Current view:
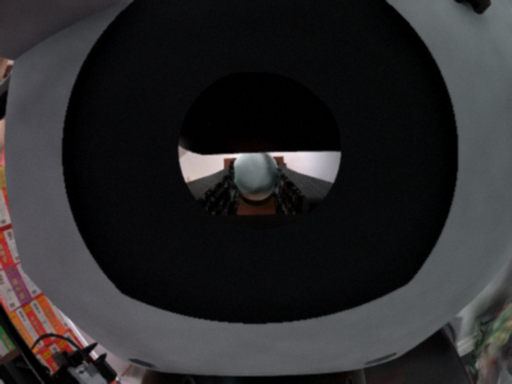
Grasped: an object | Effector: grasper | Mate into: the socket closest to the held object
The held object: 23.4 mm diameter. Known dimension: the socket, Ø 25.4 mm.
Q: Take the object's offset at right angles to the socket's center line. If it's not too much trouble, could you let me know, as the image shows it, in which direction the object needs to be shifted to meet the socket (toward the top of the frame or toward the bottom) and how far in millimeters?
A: Toward the bottom of the frame, 2.0 mm
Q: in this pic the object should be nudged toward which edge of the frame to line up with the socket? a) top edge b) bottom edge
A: b
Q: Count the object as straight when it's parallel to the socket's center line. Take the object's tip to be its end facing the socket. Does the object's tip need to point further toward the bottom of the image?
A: No
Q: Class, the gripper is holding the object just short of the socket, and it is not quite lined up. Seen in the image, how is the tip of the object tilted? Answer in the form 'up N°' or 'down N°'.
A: down 3°
